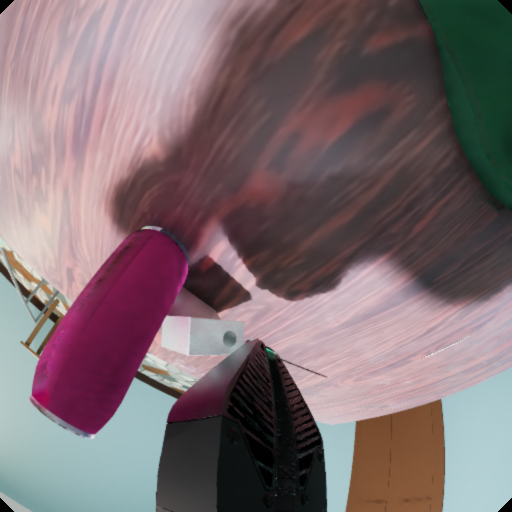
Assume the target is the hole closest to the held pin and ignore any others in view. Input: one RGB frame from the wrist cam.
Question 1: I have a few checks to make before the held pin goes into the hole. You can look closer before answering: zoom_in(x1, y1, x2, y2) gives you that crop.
zoom_in(210, 290, 310, 390)
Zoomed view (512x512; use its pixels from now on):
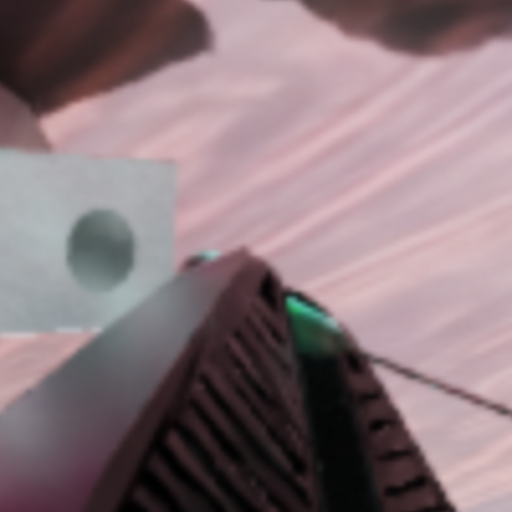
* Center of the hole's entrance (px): [101, 251]
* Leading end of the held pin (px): [200, 282]
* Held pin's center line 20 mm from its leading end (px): [330, 341]
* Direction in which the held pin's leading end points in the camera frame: [-0.58, 0.03, 0.81]
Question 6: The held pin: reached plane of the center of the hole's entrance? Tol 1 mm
No
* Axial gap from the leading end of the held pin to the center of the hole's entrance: 10 mm
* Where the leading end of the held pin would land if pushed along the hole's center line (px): [137, 274]
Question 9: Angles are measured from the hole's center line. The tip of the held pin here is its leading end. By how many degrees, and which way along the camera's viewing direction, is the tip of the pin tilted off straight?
6° away from the camera
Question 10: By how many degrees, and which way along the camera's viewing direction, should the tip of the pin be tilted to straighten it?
6° toward the camera
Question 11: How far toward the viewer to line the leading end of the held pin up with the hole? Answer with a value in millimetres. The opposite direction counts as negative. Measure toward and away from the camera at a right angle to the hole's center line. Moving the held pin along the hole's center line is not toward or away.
5
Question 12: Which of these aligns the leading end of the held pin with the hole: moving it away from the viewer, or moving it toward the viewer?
Toward
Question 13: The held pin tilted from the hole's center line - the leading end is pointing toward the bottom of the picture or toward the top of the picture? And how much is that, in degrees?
11 degrees up
